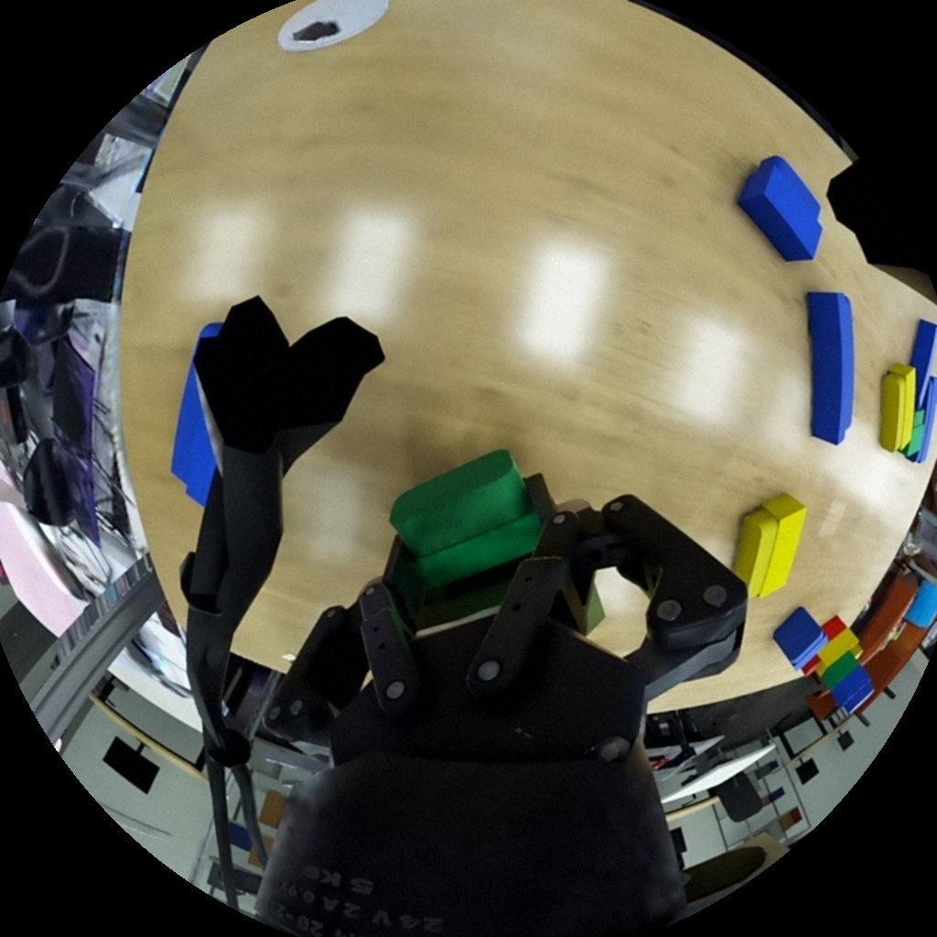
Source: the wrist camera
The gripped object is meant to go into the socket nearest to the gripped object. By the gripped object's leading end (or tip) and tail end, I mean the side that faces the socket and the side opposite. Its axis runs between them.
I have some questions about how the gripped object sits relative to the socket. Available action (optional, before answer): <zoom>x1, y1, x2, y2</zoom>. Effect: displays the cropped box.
<zoom>390, 430, 650, 690</zoom>
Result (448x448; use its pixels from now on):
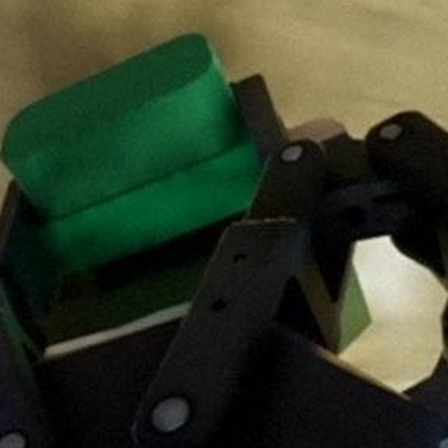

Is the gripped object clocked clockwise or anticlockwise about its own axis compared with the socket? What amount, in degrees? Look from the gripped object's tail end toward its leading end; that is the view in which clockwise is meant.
1 degree anticlockwise

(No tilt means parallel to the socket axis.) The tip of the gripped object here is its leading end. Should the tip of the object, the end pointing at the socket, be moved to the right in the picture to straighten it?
No

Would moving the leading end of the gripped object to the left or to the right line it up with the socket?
left

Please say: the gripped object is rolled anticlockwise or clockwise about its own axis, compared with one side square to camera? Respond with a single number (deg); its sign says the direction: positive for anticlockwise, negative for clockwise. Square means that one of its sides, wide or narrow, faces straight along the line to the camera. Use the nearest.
-16

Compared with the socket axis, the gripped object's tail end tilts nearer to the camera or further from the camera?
nearer
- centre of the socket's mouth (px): (161, 234)
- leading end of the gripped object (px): (165, 202)
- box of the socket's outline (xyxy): [57, 163, 276, 304]
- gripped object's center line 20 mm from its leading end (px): (134, 151)
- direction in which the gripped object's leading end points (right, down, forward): [0.44, 0.80, 0.40]
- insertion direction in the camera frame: [0.43, 0.84, 0.34]
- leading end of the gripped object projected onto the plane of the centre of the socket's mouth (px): (177, 224)
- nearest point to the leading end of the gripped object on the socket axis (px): (148, 212)
